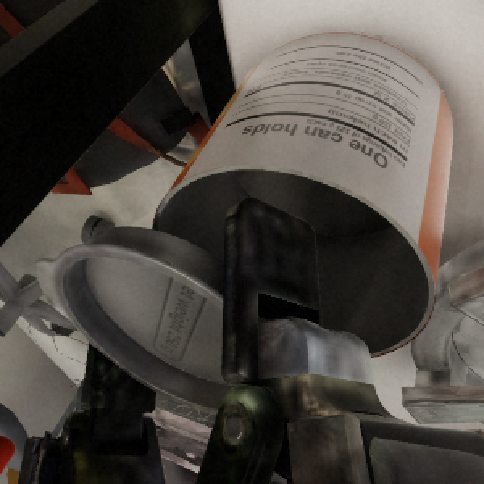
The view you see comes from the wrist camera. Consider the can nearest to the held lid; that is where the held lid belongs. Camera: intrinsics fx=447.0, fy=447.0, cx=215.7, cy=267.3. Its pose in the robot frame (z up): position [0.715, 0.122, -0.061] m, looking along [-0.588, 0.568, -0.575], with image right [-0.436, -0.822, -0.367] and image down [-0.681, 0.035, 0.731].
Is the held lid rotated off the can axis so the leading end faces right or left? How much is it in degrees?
right, 4°
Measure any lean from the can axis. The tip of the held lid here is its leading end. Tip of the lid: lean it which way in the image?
Left
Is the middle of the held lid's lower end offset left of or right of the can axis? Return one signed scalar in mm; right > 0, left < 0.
-19
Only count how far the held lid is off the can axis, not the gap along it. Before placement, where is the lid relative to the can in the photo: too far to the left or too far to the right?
It's too far to the left.
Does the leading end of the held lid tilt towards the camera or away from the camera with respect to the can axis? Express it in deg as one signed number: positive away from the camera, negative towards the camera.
+1
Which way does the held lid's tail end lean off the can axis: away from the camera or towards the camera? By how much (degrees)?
towards, 1°
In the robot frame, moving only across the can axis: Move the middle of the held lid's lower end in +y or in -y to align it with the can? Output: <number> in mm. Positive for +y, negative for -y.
-29
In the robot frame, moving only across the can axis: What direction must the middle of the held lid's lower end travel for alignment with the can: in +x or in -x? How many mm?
+x, 5 mm
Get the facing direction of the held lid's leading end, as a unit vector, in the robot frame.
[-0.07, -0.04, -1.00]
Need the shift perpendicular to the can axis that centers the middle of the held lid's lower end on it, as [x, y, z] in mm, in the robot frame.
[5.3, -29.2, 0.0]
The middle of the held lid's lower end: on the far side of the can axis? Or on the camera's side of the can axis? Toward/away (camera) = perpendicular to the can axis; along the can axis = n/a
far side
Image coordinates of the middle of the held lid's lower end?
[180, 315]
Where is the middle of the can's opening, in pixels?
[279, 281]
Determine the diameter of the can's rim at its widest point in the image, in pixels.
283 px
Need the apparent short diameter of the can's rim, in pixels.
169 px
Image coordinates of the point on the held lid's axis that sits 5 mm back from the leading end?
[170, 330]
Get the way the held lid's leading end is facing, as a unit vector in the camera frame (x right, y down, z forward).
[0.43, -0.69, 0.59]
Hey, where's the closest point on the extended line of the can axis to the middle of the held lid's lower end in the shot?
[270, 303]
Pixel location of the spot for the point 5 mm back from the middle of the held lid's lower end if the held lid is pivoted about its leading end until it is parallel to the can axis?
[172, 330]
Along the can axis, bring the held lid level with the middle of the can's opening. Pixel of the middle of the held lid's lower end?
[190, 295]
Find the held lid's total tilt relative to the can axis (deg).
5°
